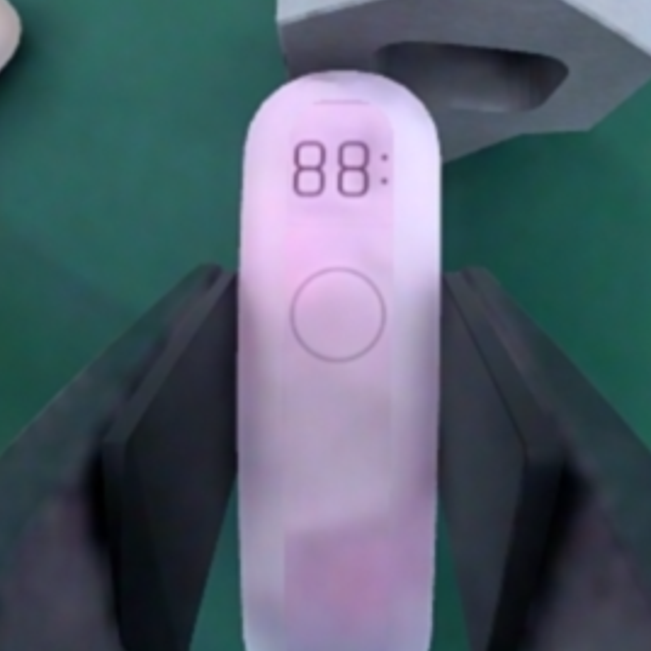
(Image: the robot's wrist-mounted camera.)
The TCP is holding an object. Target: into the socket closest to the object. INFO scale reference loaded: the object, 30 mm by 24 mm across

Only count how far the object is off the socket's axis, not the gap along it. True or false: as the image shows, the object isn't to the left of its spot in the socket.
False

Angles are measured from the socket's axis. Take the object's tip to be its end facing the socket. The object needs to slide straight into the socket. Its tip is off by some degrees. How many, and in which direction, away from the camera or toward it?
2 degrees, away from the camera.

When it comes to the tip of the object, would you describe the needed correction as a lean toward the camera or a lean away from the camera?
Toward

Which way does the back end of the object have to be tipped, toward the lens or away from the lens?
Away from the lens
